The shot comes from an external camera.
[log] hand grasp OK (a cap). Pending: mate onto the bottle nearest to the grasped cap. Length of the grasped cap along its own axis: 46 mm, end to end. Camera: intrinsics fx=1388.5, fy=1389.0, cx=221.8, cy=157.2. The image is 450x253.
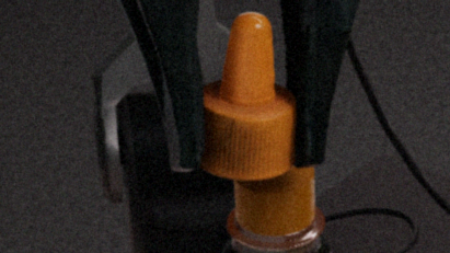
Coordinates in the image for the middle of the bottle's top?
(273, 171)
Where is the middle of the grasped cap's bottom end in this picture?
(243, 156)
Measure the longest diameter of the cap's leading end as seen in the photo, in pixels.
105
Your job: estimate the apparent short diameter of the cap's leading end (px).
48
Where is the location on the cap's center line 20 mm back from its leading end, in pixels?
(247, 96)
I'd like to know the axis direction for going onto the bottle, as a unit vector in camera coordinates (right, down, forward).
[0.04, 0.86, 0.51]
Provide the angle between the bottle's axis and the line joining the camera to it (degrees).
58
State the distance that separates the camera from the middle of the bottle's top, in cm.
43.5 cm
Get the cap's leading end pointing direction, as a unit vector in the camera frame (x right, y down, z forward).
[-0.06, 0.89, 0.46]
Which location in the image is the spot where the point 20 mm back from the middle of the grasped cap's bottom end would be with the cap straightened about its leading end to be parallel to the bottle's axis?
(241, 98)
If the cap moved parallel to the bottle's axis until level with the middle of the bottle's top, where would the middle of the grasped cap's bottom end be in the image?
(244, 191)
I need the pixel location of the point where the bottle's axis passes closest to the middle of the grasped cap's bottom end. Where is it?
(273, 137)
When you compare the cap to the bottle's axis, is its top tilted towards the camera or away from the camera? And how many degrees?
4° away
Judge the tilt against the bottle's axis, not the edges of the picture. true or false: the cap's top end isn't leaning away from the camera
false
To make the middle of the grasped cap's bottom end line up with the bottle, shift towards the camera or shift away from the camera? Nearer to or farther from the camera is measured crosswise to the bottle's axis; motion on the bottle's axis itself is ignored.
away
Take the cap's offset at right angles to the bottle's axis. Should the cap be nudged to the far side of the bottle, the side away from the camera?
Yes
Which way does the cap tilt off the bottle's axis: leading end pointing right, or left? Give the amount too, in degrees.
5° left
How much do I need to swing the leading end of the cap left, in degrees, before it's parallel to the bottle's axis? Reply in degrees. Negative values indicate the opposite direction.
-5
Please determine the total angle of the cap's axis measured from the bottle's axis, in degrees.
7
